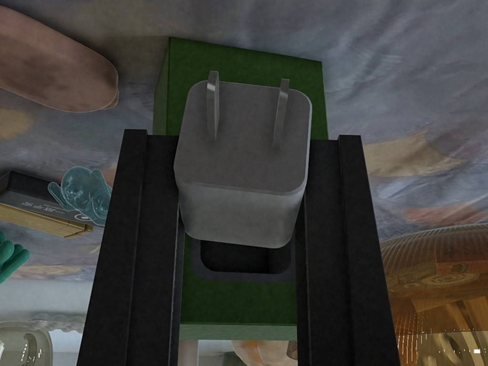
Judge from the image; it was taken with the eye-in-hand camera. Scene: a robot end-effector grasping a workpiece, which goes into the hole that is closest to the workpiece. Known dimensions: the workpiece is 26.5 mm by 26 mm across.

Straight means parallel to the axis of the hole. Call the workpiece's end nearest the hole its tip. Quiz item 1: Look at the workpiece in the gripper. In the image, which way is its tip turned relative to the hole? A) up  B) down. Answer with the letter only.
B
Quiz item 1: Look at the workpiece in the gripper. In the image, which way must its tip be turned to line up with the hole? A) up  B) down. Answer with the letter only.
A
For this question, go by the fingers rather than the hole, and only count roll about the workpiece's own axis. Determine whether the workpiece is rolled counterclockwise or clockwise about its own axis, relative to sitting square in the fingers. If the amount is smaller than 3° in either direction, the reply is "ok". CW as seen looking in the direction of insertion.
clockwise
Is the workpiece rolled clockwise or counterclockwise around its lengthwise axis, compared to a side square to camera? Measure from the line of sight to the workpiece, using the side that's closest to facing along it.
clockwise
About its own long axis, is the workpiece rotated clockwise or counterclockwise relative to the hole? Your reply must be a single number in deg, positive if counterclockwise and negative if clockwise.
-9
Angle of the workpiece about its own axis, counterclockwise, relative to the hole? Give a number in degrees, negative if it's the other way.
-9
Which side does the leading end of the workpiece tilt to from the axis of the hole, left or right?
right
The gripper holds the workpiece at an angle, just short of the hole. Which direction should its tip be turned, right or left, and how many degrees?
Left, 14 degrees
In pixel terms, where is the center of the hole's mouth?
(246, 227)
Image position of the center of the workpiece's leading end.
(241, 196)
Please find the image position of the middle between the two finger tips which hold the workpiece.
(241, 163)
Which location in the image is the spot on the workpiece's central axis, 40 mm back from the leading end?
(247, 98)
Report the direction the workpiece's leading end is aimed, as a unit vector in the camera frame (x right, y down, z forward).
[-0.03, 0.48, 0.88]
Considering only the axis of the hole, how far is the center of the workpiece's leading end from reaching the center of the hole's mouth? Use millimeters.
25.9 mm
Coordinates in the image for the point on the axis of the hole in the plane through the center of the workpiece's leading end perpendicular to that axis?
(274, 198)
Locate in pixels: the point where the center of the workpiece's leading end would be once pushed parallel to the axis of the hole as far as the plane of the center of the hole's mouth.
(216, 226)
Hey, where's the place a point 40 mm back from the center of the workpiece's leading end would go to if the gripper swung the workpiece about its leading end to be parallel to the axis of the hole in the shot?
(300, 122)
